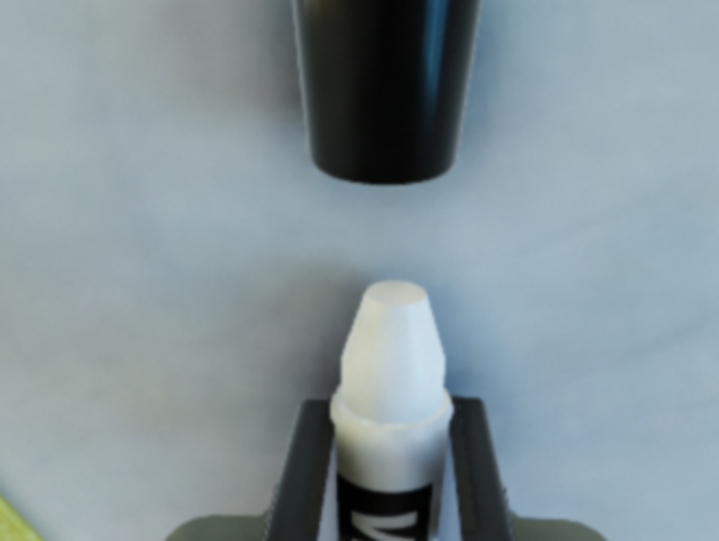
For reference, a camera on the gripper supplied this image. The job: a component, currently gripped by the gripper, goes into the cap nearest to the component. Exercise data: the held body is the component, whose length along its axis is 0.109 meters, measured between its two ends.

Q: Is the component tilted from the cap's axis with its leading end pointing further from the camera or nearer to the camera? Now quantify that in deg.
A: further, 10°

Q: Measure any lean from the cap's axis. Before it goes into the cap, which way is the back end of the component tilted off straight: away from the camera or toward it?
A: The back end is tilted 10° toward the camera.

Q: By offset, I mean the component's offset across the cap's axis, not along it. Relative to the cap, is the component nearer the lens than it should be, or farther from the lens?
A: Farther

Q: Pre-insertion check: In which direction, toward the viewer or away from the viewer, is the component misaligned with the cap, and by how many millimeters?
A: Away from the viewer, 3.1 mm

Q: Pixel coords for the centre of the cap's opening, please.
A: [382, 156]

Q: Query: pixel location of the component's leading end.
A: [395, 292]

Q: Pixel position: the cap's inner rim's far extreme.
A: [384, 134]

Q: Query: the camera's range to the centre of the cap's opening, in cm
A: 7.4 cm

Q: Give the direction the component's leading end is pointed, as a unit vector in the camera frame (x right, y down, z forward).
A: [0.03, -0.87, -0.50]

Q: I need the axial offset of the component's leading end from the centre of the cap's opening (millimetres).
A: 20.5 mm

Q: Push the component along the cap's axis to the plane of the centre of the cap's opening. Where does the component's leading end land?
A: [401, 147]
